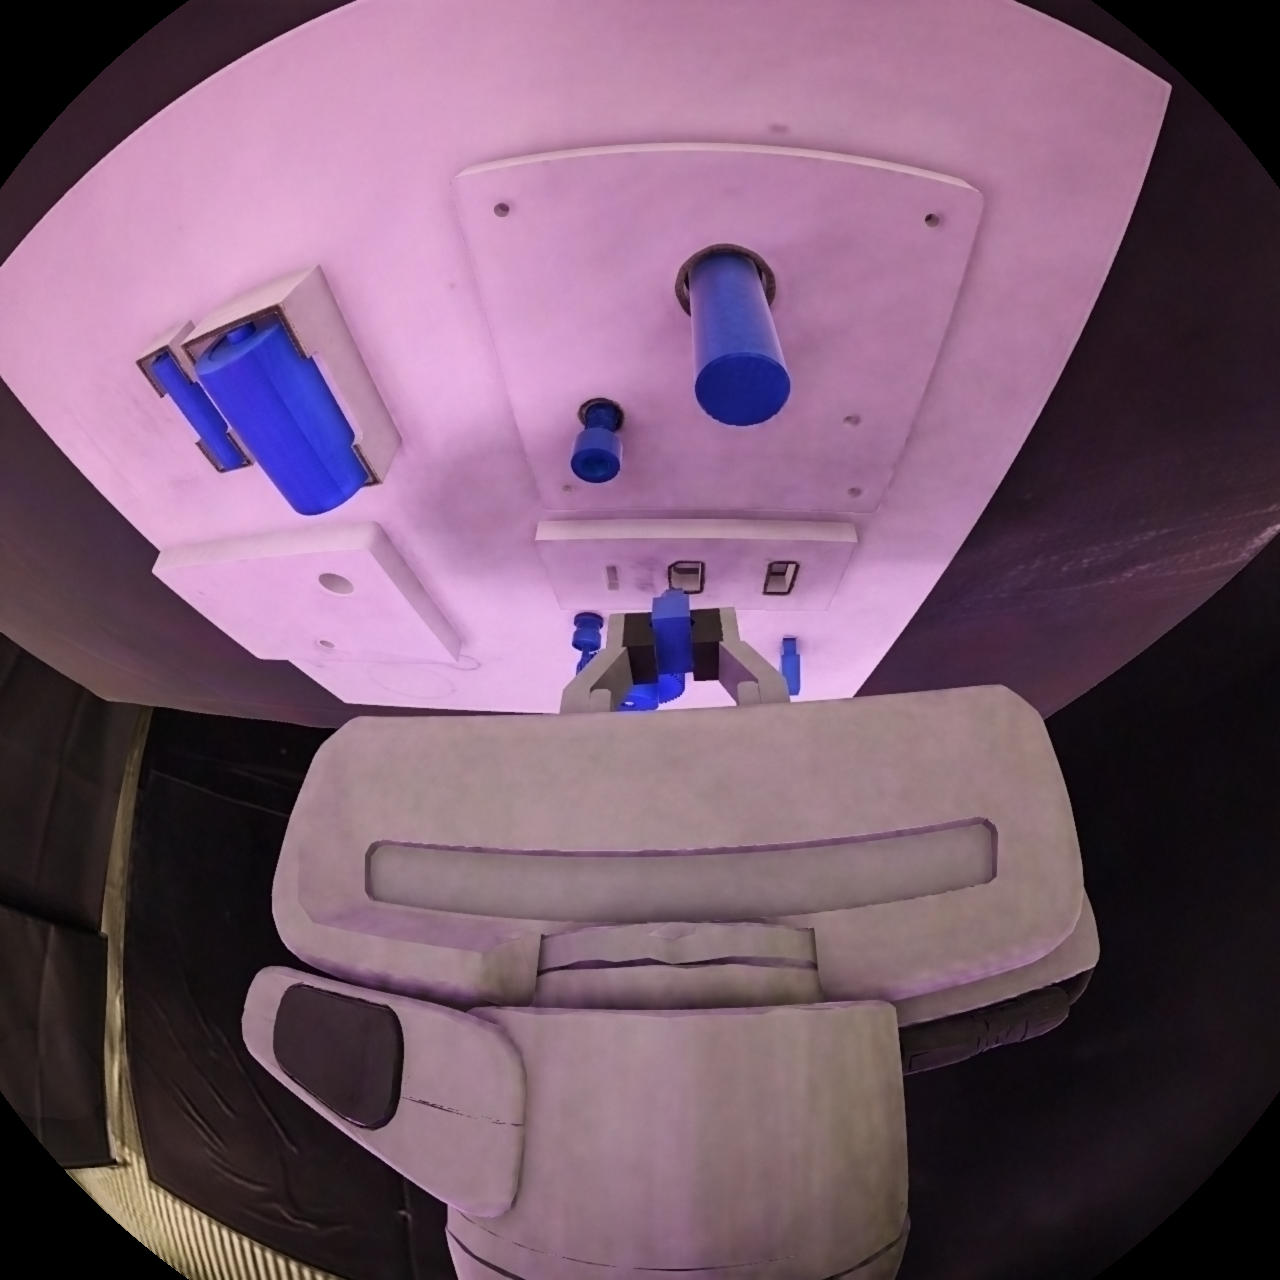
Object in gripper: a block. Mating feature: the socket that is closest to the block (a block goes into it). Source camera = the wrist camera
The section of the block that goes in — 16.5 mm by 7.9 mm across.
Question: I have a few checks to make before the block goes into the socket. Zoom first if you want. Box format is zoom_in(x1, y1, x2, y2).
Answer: zoom_in(570, 480, 790, 700)
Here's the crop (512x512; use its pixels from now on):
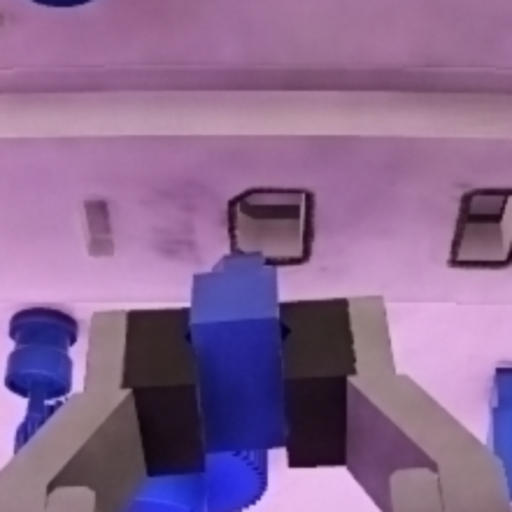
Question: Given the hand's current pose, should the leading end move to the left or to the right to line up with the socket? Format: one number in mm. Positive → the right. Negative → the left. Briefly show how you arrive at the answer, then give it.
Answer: Leading end at (241, 300), socket at (271, 228)
Gap along the axis ≈ 18.1 mm
Pushed straight in, it lands at (242, 204)
Its miss has a component of 28.6 px to the left
Scale that way ≈ 6.13 px/mm
Offset = 28.6 / 6.13 = 4.7 mm
=> 4.7
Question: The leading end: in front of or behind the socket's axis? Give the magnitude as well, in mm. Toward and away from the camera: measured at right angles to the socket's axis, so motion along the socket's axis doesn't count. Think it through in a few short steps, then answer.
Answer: Leading end at (241, 300), socket at (271, 228)
Gap along the axis ≈ 18.1 mm
Pushed straight in, it lands at (242, 204)
Its miss has a component of 24.1 px toward the viewer
Scale that way ≈ 3.45 px/mm
Offset = 24.1 / 3.45 = 7.0 mm
=> 7.0 mm in front
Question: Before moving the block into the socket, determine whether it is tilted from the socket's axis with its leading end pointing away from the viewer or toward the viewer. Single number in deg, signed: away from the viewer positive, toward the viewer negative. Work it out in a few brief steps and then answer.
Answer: If it were straight, the block would be seen about 60° from end-on
It's seen about 28° from end-on
Its tail end leans 60 - 28 = 32° toward the viewer, so its leading end points away from the viewer
=> 32
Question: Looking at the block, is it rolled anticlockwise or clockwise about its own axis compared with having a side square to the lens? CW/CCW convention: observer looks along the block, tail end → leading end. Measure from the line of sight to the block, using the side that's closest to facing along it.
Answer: Anticlockwise
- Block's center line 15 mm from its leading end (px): (242, 349)
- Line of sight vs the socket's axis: 56°
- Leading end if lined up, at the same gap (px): (271, 323)
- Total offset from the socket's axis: 8.4 mm
